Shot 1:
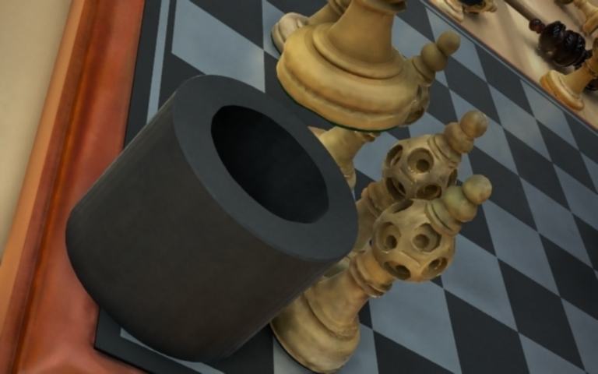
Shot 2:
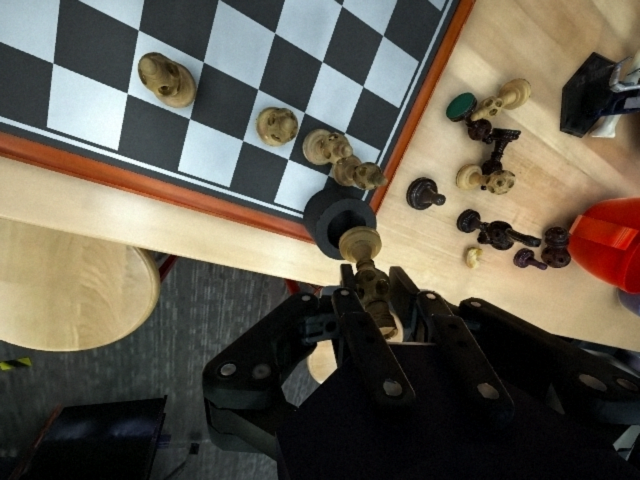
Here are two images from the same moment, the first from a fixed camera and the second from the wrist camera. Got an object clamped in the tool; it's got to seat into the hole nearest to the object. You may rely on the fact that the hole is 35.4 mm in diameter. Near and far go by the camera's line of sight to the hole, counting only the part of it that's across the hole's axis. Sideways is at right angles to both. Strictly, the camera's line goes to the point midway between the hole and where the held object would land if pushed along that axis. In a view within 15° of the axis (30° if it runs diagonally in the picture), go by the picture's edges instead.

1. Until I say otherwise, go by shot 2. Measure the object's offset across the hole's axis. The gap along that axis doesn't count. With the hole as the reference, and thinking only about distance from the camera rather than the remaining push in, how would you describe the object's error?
Closer to the camera than the target

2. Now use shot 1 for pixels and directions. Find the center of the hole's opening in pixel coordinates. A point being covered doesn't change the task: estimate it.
(271, 163)

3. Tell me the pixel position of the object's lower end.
(341, 93)

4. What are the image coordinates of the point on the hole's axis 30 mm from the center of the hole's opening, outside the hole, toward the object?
(356, 79)

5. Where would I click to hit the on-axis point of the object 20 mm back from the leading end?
(371, 14)

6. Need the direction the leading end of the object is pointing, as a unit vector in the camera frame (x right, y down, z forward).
[-0.29, 0.77, 0.56]

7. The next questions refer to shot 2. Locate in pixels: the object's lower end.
(359, 241)

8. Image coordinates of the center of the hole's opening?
(347, 230)

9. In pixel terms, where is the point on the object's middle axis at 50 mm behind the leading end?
(373, 295)

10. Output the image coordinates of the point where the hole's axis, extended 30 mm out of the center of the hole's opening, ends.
(362, 244)

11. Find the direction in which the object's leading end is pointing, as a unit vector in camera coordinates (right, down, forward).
[-0.07, -0.66, 0.75]

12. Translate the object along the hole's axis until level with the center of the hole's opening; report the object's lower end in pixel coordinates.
(346, 230)

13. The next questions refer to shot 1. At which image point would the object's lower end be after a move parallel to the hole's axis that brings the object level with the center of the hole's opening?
(272, 161)

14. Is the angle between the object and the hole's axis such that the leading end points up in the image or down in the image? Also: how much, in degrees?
down, 22°

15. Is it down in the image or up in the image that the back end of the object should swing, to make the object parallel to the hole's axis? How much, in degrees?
down, 22°
